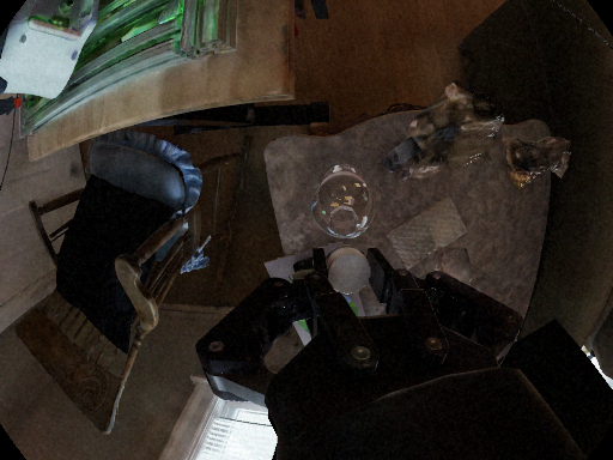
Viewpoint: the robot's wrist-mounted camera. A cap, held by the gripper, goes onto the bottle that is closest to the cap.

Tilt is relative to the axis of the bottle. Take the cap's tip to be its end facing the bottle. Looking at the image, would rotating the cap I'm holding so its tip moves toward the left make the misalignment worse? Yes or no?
Yes
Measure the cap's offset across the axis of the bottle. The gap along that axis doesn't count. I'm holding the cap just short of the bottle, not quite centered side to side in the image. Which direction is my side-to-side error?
Rightward.
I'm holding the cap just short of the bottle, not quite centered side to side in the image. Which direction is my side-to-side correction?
Leftward.
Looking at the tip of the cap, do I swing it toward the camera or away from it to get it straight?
Toward
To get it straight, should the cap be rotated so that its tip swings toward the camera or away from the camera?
Toward the camera
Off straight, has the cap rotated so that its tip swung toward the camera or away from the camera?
Away from the camera
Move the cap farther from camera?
No
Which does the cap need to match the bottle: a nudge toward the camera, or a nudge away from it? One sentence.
It needs a nudge toward the camera.
